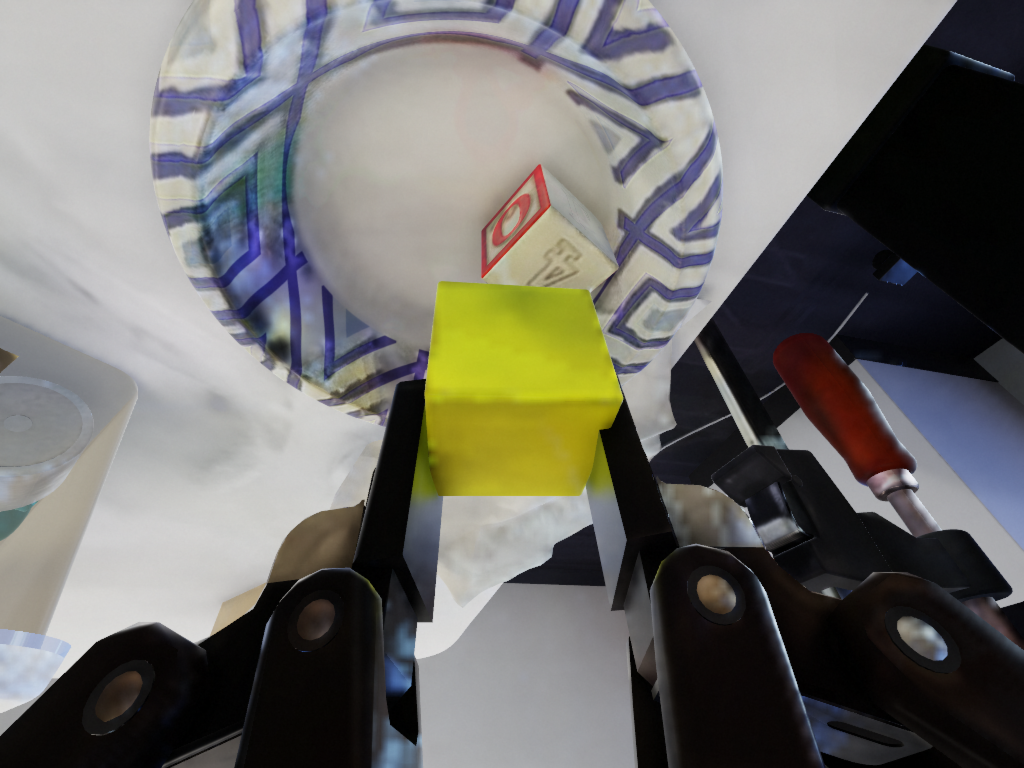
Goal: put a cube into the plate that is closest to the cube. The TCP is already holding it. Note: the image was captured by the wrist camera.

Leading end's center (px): [508, 341]
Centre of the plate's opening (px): [456, 289]
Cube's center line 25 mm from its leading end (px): [515, 433]
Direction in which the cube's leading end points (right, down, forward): [-0.06, -0.72, 0.69]
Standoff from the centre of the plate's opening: 36.0 mm
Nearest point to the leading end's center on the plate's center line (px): [450, 378]
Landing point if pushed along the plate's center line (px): [502, 254]
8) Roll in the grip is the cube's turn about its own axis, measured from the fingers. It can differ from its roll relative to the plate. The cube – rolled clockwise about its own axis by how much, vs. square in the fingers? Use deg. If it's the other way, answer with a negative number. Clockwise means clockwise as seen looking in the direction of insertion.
+8
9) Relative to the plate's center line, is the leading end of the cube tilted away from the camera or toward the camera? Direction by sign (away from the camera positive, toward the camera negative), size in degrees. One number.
+1
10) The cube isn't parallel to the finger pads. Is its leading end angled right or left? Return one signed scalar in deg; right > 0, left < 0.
0
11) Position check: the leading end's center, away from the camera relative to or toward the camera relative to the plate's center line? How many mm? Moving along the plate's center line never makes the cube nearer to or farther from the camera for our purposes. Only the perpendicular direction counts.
Toward, 11.9 mm
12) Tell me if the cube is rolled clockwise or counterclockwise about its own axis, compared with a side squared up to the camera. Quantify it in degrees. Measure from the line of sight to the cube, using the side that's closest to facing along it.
Clockwise, 9°
